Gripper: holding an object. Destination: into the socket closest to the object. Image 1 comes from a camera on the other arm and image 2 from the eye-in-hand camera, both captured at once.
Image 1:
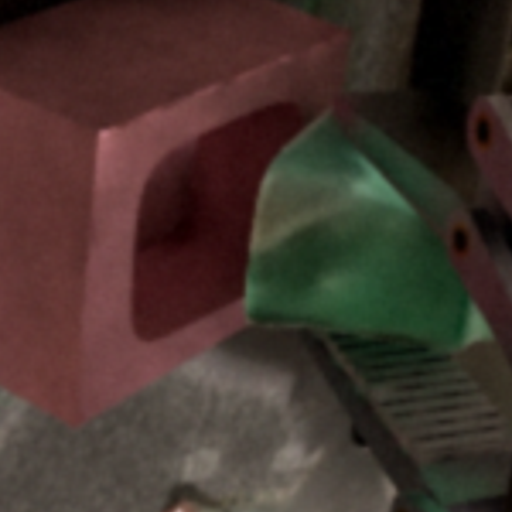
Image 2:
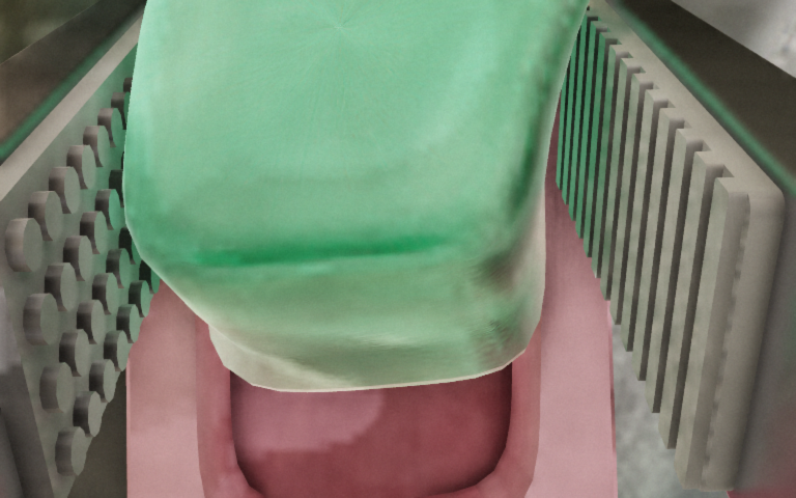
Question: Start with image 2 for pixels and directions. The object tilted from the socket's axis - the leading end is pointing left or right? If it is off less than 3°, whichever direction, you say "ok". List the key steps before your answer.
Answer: Leading end at x=377, y=197
30 mm back along its center line: x=372, y=89
If it were straight, that would be at x=376, y=161
The difference has a component of 3.4 px left
At about 11.07 px/mm, that's 3.4 / 11.07 = 0.3 mm
Its back end leans asin(0.3 / 30) = 1° that way, so its leading end points right
Answer: ok
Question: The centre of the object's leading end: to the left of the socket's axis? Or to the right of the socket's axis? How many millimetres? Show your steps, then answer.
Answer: Leading end at x=377, y=197, socket at x=370, y=344
Gap along the axis ≈ 6.4 mm
Pushed straight in, it lands at x=378, y=202
Its miss has a component of 7.4 px right
Scale that way ≈ 7.83 px/mm
Offset = 7.4 / 7.83 = 0.9 mm
Answer: 0.9 mm right
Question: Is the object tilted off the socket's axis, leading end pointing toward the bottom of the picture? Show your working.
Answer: Leading end at x=377, y=197
30 mm back along its center line: x=372, y=89
If it were straight, that would be at x=376, y=161
The difference has a component of 73.0 px toward the top of the picture
At about 10.99 px/mm, that's 73.0 / 10.99 = 6.6 mm
Its back end leans asin(6.6 / 30) = 13° that way, so its leading end points toward the bottom of the picture
Answer: Yes
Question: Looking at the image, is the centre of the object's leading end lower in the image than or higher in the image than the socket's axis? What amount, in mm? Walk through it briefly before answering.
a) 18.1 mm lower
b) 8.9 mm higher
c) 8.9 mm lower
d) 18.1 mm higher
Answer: Leading end at x=377, y=197, socket at x=370, y=344
Gap along the axis ≈ 6.4 mm
Pushed straight in, it lands at x=378, y=202
Its miss has a component of 142.2 px toward the top of the picture
Scale that way ≈ 7.84 px/mm
Offset = 142.2 / 7.84 = 18.1 mm
Answer: d
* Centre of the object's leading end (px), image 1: x=298, y=211
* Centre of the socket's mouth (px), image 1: x=217, y=222
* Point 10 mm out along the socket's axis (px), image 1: x=258, y=241
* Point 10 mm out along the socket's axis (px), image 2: x=369, y=348
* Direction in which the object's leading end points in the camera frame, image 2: [-0.01, 0.27, 0.96]
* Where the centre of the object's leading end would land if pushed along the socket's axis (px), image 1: x=273, y=200
